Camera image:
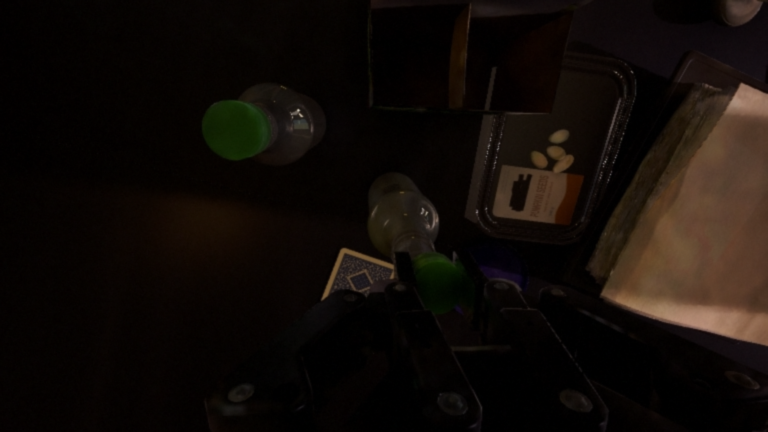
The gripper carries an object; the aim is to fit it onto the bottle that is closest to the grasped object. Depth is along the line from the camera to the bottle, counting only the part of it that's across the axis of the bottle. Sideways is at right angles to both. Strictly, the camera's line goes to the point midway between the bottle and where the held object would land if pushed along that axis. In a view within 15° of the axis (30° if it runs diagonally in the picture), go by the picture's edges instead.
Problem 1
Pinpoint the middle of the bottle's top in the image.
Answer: (418, 267)

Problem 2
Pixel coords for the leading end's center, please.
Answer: (430, 276)

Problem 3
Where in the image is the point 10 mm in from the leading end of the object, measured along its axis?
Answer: (434, 282)

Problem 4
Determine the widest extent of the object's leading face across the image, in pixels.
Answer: 50 px

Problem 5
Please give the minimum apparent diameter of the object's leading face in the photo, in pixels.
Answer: 48 px

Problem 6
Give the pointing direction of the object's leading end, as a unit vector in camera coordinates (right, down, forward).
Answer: [-0.03, -0.15, 0.99]

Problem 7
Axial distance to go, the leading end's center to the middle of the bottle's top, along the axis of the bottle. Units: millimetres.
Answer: 5 mm

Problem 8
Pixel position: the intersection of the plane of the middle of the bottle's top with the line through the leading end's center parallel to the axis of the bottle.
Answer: (428, 271)

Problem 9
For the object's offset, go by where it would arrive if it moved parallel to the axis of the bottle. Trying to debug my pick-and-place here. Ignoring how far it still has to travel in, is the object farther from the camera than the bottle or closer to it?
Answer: Farther

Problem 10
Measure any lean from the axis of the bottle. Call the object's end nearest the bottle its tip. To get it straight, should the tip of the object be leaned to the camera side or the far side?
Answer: Lean it 8° to the camera side.

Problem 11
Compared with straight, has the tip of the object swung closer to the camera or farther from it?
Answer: farther

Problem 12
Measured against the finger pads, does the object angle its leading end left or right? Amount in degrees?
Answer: 0°
